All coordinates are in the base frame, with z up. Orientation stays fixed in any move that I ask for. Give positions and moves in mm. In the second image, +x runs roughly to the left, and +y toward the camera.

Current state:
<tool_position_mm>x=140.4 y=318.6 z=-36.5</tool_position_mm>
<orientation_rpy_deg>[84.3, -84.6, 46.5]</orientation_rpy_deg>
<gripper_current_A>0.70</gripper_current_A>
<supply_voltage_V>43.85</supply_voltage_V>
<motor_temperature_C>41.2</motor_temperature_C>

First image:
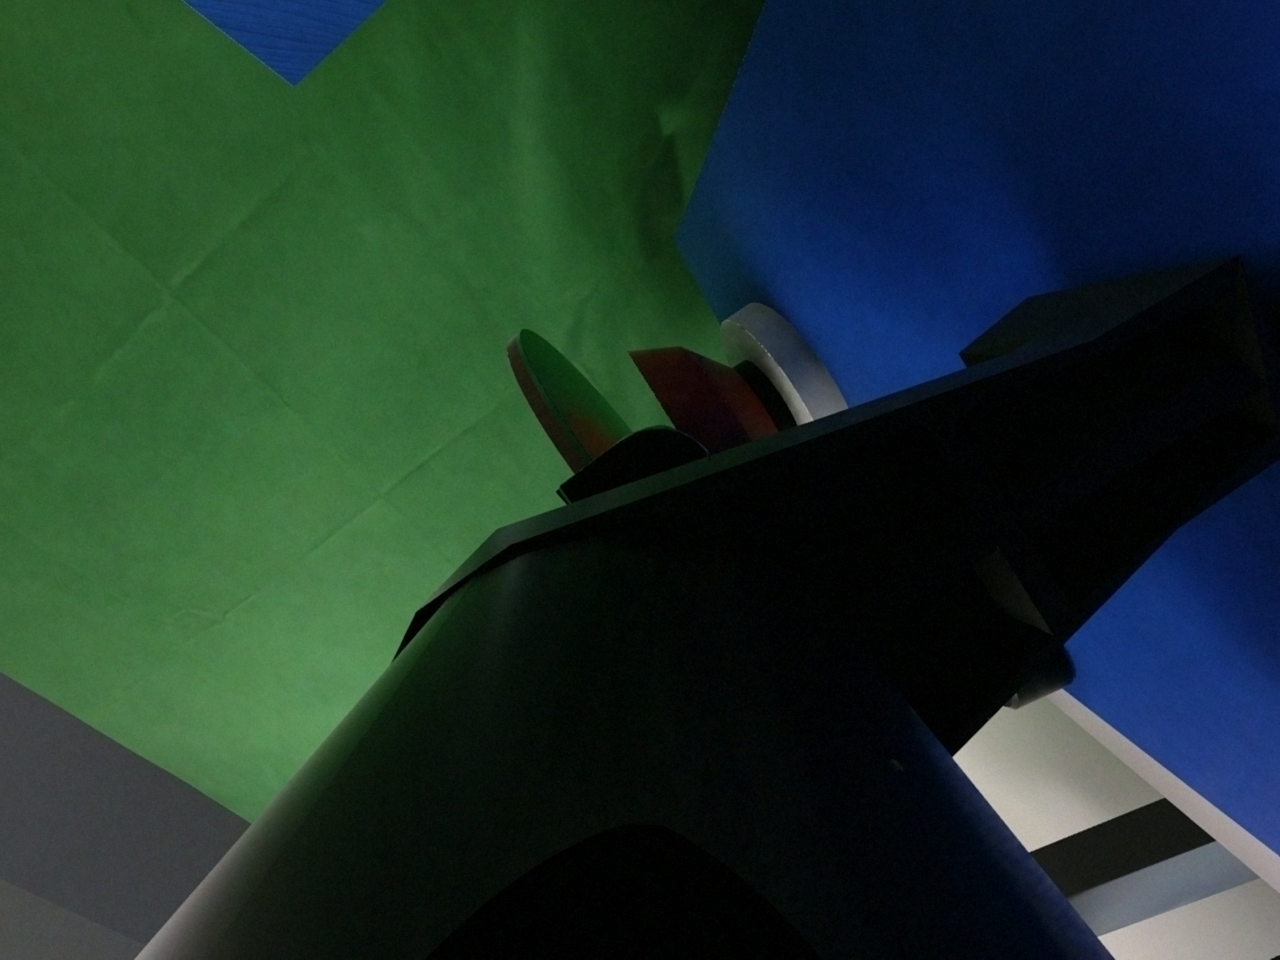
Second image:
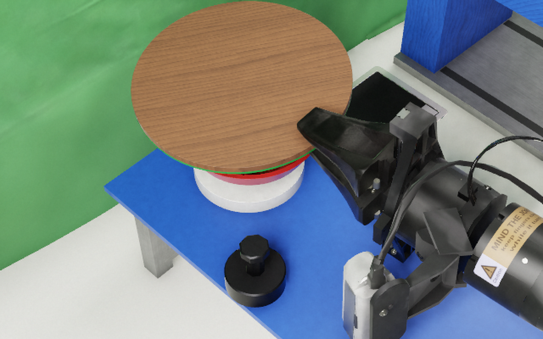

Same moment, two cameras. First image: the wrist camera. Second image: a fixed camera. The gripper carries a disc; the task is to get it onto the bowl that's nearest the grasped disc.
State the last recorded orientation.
[84.3, -84.6, 46.5]
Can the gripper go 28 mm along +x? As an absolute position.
x=168.4 y=318.6 z=-36.5
